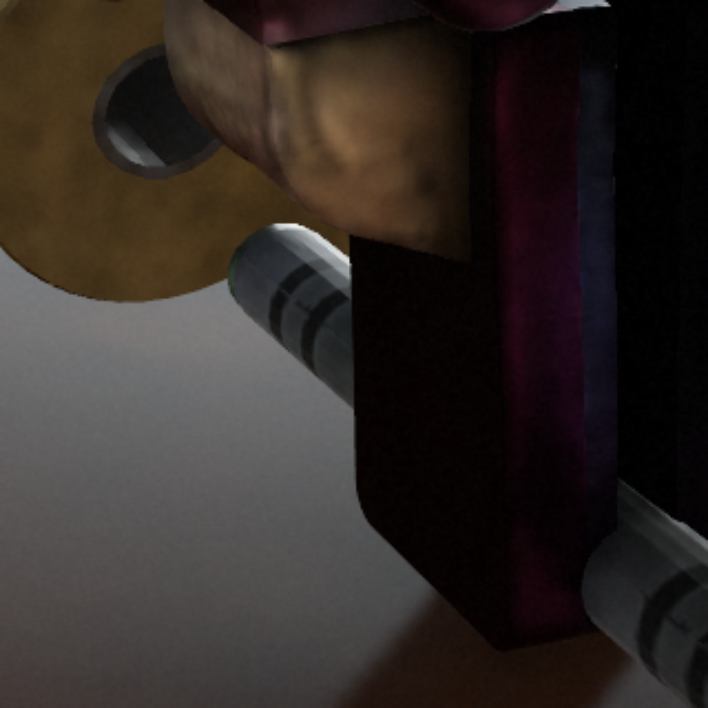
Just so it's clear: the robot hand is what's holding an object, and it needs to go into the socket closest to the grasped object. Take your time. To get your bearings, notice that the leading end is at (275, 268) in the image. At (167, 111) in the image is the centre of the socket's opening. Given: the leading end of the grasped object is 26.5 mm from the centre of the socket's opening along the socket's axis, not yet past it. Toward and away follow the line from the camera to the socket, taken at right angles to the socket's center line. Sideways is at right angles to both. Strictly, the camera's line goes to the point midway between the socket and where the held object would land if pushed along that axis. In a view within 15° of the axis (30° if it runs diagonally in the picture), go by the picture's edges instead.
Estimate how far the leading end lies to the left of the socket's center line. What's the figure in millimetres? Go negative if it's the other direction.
2.2
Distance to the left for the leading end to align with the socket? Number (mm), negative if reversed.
-2.2
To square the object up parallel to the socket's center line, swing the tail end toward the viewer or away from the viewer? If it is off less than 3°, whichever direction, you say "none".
away
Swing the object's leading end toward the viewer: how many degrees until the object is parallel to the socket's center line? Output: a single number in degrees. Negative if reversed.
6
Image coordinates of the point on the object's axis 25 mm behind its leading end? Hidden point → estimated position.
(421, 391)
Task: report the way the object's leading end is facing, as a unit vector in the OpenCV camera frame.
[-0.34, -0.28, 0.90]
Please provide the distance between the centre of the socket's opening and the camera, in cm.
27.0 cm
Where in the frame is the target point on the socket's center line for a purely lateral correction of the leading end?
(305, 255)
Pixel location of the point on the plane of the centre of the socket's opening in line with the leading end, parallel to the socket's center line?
(139, 123)
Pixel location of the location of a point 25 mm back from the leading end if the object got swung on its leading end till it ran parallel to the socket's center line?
(428, 432)
